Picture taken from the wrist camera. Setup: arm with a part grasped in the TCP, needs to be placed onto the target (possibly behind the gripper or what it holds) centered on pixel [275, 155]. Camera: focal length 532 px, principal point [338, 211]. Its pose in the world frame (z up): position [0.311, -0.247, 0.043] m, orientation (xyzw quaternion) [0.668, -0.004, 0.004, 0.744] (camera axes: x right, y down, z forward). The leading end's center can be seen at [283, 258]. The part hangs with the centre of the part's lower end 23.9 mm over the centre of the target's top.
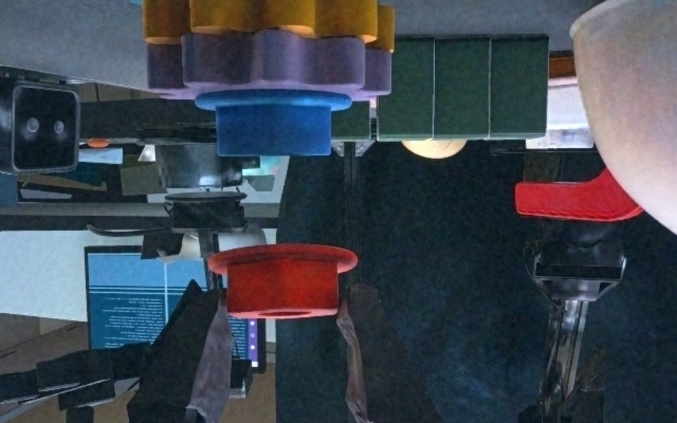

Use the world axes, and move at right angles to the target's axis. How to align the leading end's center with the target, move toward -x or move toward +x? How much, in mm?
-x, 1 mm
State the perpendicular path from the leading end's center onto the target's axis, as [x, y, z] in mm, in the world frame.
[-1.2, 2.1, 0.0]
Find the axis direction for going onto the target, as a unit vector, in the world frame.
[0.00, 0.00, -1.00]
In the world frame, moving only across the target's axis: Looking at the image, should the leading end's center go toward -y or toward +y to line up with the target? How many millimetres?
+y, 2 mm
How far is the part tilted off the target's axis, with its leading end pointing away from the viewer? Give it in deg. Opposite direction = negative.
+21
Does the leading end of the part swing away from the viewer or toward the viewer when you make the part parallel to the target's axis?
Toward
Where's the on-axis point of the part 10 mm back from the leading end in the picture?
[284, 300]
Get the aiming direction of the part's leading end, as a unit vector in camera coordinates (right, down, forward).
[-0.04, -0.96, 0.26]
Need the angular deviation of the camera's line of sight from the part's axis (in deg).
80°
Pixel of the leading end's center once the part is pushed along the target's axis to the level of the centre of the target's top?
[281, 155]
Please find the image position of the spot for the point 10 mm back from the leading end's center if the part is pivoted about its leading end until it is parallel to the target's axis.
[284, 299]
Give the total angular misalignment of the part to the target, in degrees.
22°
